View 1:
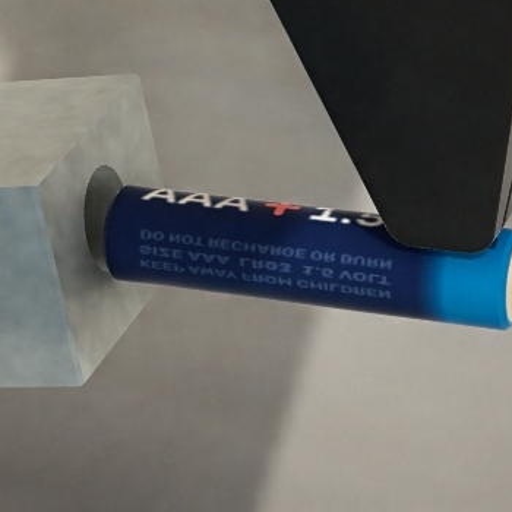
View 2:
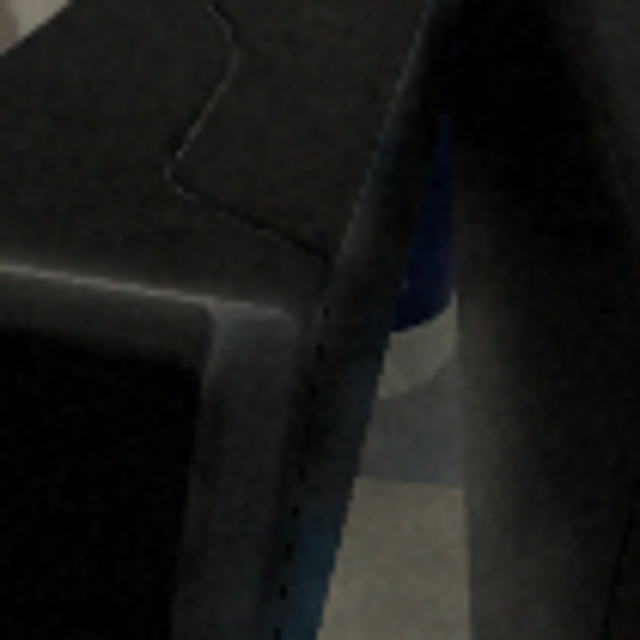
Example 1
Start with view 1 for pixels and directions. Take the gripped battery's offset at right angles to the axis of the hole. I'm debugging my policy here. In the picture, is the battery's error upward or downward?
Downward
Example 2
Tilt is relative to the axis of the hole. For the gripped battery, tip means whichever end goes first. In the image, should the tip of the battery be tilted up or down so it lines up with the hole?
down
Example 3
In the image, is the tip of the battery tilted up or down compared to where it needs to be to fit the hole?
up
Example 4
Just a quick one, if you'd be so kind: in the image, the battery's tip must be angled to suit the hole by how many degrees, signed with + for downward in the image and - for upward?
+8°
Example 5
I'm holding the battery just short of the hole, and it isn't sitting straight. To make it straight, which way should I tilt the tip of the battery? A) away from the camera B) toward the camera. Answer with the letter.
A
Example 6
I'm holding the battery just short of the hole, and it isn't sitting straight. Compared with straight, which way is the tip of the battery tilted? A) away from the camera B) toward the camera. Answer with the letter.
B
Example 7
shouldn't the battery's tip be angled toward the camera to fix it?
no
